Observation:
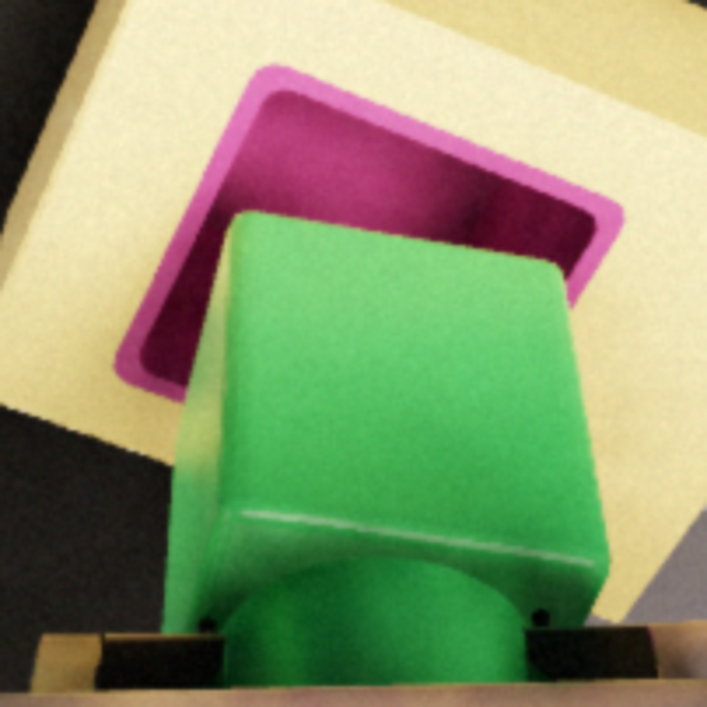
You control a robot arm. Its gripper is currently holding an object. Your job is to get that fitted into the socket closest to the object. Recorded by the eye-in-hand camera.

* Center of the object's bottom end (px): [361, 353]
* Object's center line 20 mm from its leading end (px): [367, 511]
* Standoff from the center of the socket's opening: 5.8 mm
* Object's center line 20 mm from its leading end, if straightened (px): [366, 486]
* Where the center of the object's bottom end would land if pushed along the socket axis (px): [360, 319]
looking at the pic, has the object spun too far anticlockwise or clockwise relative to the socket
anticlockwise
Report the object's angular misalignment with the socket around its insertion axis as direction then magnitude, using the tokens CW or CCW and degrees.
CCW 12
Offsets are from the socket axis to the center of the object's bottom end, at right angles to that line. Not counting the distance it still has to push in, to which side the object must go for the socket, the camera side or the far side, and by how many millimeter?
To the camera side, 2.9 mm.
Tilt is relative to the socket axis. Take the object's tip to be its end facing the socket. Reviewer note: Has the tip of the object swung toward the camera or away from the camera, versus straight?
The tip has swung 9° toward the camera.
